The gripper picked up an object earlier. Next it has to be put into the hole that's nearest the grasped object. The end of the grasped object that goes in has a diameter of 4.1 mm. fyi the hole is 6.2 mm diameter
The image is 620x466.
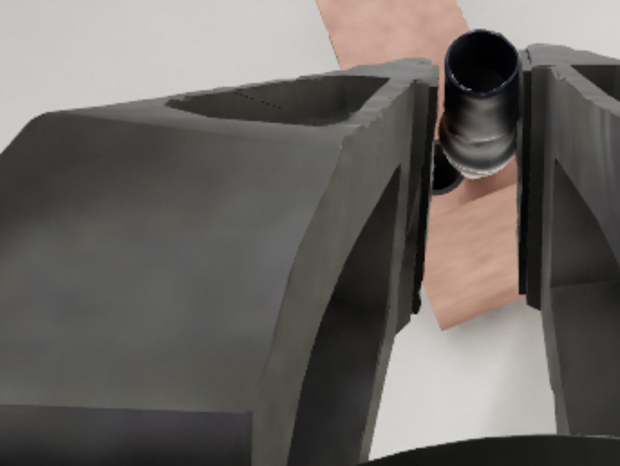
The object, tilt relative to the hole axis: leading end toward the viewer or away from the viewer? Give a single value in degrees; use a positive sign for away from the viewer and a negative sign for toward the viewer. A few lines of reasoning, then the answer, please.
If it were straight, the object would be seen about 27° from end-on
It's seen about 14° from end-on
Its back end leans 27 - 14 = 13° toward the viewer, so its leading end points away from the viewer
=> 13
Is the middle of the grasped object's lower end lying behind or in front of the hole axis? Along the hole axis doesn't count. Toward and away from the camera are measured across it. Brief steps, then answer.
Leading end at [473, 167], hole at [436, 167]
Gap along the axis ≈ 0.8 mm
Pushed straight in, it lands at [473, 170]
Its miss has a component of 14.3 px toward the viewer
Scale that way ≈ 7.28 px/mm
Offset = 14.3 / 7.28 = 2.0 mm
=> in front
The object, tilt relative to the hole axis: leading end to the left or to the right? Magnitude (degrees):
left, 4 degrees
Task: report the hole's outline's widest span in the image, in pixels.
50 px
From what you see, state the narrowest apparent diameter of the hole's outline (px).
45 px
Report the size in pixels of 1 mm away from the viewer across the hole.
7.2
